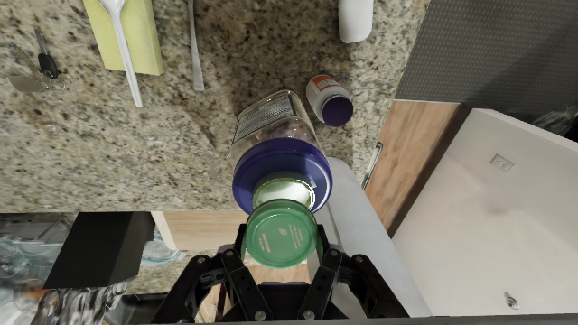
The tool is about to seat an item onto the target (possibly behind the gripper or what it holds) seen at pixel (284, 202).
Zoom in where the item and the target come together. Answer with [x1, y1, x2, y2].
[220, 160, 340, 280]
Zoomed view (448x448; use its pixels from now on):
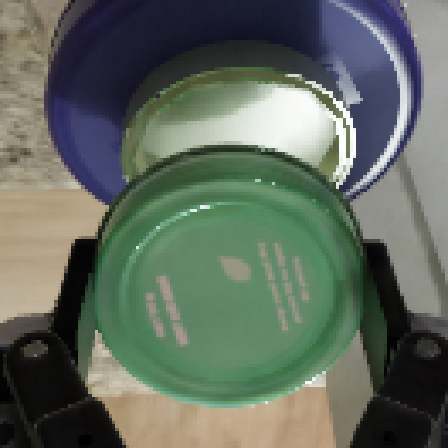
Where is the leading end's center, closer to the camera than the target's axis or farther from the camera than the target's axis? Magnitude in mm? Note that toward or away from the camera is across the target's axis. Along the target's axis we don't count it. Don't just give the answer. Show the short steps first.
Leading end at (229, 264), target at (239, 160)
Gap along the axis ≈ 25.8 mm
Pushed straight on, it lands at (224, 190)
Its miss has a component of 28.1 px farther from the camera
Scale that way ≈ 2.35 px/mm
Offset = 28.1 / 2.35 = 12.0 mm
=> Farther, 12.0 mm
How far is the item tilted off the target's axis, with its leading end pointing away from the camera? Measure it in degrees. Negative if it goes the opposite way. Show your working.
Leading end at (229, 264)
10 mm back along its center line: (230, 287)
If it were straight, that would be at (232, 296)
The difference has a component of 7.5 px closer to the camera
At about 2.33 px/mm, that's 7.5 / 2.33 = 3.2 mm
Its back end leans asin(3.2 / 10) = 19° that way, so its leading end points farther from the camera
=> 19
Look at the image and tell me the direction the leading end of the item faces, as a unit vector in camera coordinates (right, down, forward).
[-0.05, -0.28, 0.96]
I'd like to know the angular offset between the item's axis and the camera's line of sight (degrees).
35 degrees
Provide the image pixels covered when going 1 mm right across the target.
3.5
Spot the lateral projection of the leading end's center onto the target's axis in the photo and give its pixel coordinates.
(246, 233)
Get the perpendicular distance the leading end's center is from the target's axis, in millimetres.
13.0 mm
